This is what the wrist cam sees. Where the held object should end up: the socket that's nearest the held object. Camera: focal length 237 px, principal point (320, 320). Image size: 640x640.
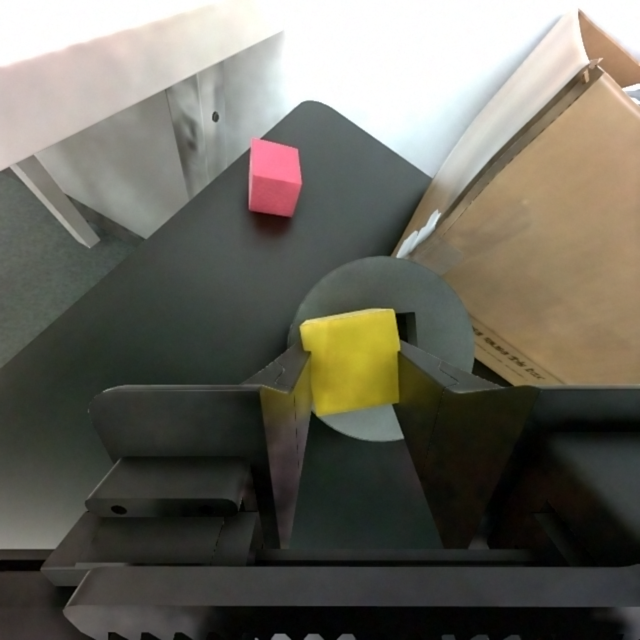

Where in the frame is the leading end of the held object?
(344, 347)

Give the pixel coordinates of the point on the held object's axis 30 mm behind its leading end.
(352, 360)

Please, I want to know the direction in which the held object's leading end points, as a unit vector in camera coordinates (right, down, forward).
[0.01, -0.06, 1.00]

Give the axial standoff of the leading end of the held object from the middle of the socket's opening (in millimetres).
1.0 mm

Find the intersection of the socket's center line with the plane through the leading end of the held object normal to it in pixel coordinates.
(382, 350)

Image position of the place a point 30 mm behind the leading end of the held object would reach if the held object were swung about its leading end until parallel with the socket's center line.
(352, 359)

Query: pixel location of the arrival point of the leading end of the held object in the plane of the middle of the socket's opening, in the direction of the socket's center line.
(344, 347)

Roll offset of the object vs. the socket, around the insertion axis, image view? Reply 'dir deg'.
ccw 4.7

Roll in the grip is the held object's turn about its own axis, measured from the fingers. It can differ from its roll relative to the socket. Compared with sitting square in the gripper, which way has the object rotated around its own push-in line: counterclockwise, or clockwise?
It has rotated counterclockwise, by 9.9 degrees.

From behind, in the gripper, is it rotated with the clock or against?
against

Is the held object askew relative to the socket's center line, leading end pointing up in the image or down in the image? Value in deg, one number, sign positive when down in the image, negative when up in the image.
-1.0

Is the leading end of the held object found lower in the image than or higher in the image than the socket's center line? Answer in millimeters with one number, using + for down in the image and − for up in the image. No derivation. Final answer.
-1.7

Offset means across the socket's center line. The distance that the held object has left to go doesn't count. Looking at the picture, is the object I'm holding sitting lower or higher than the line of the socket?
higher

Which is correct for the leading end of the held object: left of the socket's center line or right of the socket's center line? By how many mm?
Left, 19.3 mm

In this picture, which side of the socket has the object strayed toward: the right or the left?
It has strayed toward the left.
